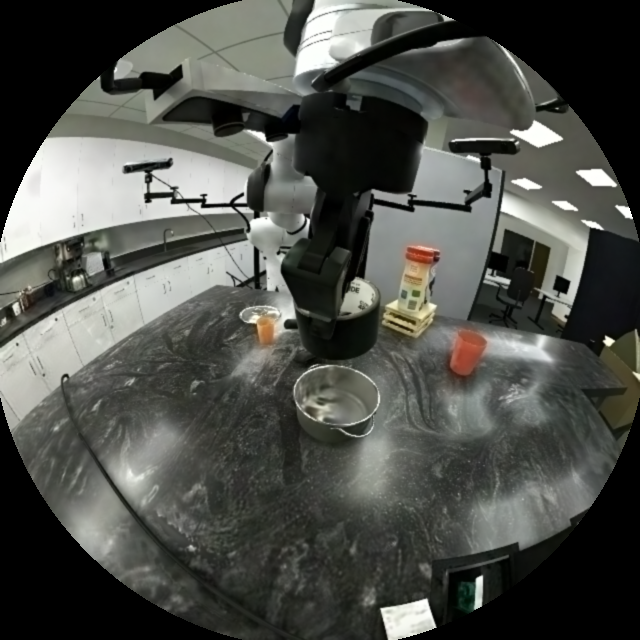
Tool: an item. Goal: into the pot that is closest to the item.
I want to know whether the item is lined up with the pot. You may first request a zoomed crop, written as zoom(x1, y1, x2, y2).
zoom(240, 290, 430, 480)
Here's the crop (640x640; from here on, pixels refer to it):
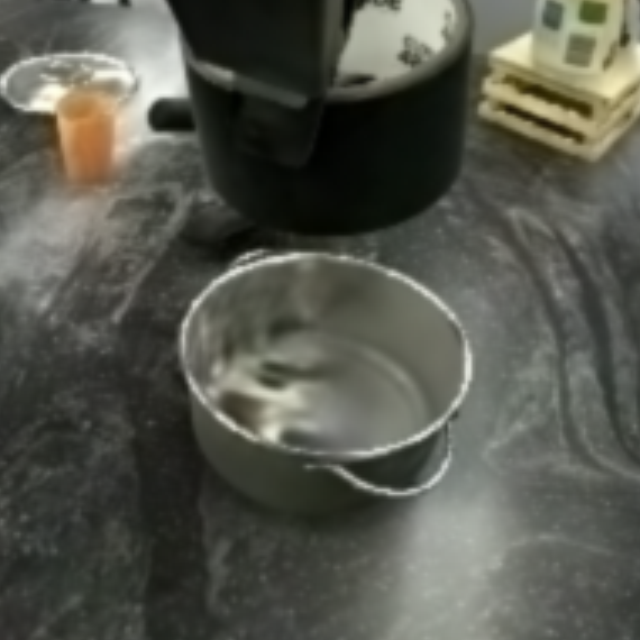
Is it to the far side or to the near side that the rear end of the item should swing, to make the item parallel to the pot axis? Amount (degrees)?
Far side, 12°
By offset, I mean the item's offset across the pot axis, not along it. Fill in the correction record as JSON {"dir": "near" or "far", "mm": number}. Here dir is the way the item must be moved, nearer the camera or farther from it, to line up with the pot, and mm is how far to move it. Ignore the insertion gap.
{"dir": "far", "mm": 12}
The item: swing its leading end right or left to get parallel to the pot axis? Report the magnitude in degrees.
Left, 7°
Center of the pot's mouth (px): (327, 341)
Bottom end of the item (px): (333, 140)
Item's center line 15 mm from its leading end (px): (331, 104)
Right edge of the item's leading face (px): (466, 143)
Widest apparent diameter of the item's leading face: 264 px
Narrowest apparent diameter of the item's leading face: 171 px
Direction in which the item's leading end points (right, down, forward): [0.09, 0.80, 0.59]
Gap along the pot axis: 101 mm
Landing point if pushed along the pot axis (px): (306, 359)
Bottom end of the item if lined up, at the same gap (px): (358, 126)
